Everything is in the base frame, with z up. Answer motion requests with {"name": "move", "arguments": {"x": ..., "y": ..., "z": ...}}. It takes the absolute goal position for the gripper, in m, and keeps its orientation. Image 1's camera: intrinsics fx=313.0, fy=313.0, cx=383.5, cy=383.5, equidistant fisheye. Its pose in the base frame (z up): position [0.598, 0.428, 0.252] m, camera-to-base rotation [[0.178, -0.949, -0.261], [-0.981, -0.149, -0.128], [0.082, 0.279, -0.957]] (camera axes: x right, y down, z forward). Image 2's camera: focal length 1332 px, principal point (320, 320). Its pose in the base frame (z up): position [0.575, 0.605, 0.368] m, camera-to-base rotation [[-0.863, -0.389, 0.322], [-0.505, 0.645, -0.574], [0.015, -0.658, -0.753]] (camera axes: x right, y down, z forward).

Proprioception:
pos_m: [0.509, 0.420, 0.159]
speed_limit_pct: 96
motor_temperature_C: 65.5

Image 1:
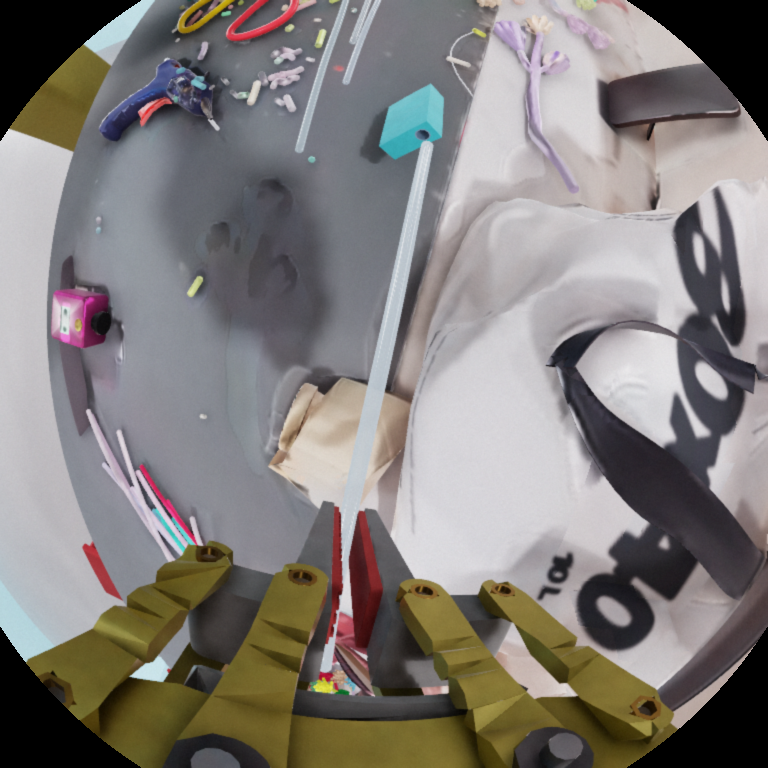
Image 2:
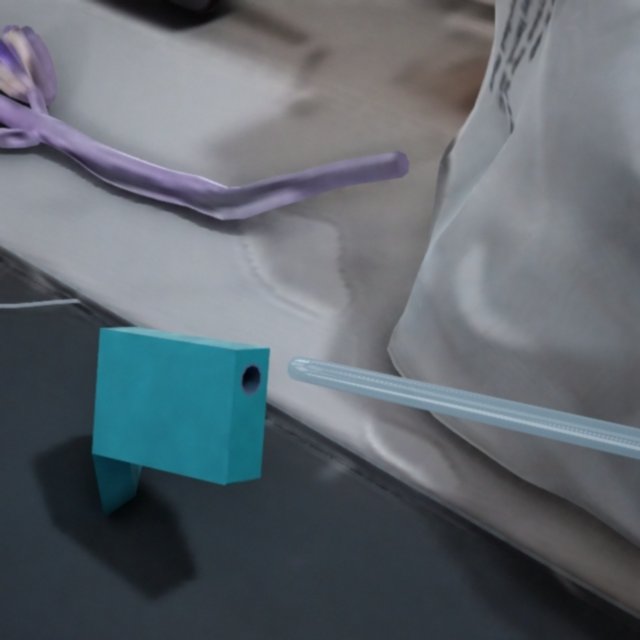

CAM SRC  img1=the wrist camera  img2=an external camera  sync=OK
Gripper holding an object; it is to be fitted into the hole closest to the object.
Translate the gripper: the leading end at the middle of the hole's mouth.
{"name": "move", "arguments": {"x": 0.520, "y": 0.423, "z": 0.149}}

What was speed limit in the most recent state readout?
96%
